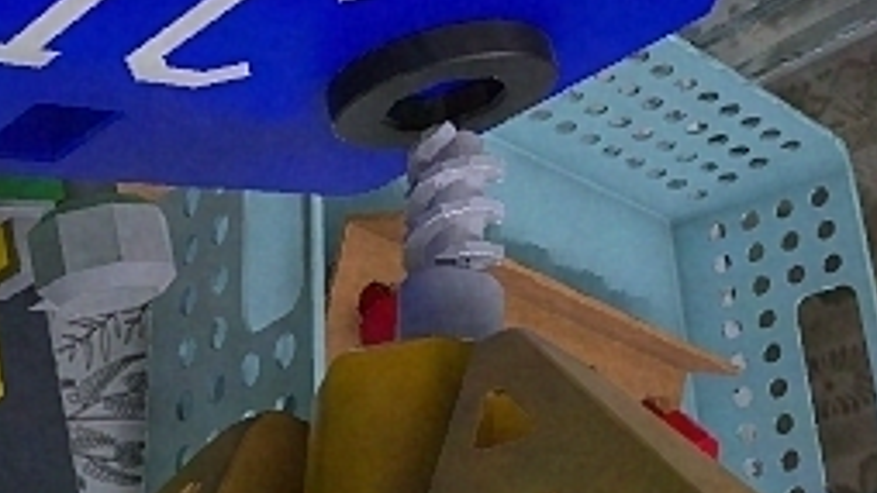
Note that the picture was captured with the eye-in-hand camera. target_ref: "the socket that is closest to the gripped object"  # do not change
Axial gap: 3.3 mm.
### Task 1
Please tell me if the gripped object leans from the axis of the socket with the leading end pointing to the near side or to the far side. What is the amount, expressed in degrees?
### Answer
far side, 17 deg
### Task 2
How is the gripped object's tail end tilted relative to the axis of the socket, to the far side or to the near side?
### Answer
near side
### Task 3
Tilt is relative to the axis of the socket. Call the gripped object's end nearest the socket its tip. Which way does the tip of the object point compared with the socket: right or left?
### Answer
Right
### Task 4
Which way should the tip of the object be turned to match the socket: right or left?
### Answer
Left
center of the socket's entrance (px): (446, 105)
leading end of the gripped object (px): (456, 143)
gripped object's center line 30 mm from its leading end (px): (447, 409)
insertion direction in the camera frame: [-0.23, -0.94, 0.25]
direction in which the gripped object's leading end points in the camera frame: [0.04, -0.87, 0.50]
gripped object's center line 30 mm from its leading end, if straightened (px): (529, 422)
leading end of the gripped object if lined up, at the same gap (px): (454, 135)
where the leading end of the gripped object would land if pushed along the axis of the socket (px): (449, 114)
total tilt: 22 deg
